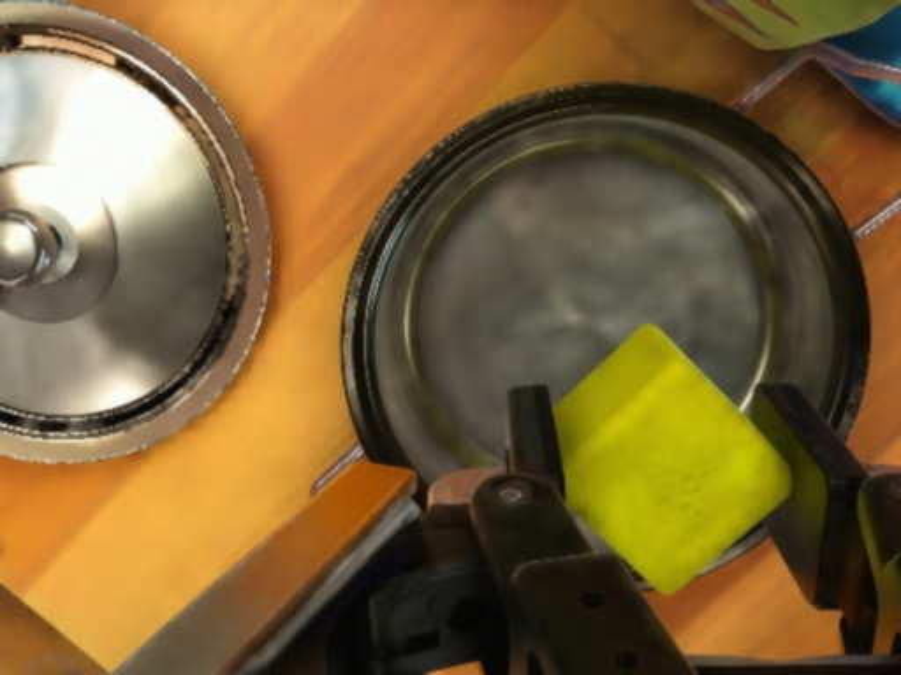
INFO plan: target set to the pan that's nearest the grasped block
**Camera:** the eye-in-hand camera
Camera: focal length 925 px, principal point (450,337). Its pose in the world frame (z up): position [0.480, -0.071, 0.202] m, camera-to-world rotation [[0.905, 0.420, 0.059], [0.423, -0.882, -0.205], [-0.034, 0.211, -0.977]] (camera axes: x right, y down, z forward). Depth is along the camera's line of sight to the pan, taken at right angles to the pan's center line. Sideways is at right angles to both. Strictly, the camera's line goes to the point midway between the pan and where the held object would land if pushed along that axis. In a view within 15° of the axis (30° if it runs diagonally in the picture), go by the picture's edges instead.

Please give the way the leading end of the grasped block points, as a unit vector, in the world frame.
[-0.01, 0.02, -1.00]
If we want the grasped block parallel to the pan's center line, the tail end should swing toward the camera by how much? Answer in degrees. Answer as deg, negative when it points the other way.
1.1
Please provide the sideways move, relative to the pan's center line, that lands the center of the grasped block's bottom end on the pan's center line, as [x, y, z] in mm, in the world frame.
[-11.4, 7.8, 0.0]
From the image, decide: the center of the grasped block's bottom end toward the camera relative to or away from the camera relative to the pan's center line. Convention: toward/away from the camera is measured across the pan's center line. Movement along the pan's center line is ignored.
away
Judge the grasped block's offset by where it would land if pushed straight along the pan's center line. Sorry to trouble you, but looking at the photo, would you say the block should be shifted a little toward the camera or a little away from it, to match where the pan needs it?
toward
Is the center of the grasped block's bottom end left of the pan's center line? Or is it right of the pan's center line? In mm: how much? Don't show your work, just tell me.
right, 0.1 mm
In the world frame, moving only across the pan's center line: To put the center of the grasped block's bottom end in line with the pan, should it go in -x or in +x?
-x
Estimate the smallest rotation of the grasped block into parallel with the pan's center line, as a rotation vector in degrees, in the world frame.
[-1, -1, 0]
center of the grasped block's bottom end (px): (642,424)
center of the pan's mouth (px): (602,354)
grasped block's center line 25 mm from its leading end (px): (669,475)
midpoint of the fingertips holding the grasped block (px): (647,425)
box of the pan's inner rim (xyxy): [350, 92, 860, 587]
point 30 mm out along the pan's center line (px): (626,397)
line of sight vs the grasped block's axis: 21.1 degrees
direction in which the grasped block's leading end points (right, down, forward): [0.03, -0.23, 0.97]
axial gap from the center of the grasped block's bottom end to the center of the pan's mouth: 6.4 mm
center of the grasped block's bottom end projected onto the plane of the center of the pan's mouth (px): (637,414)
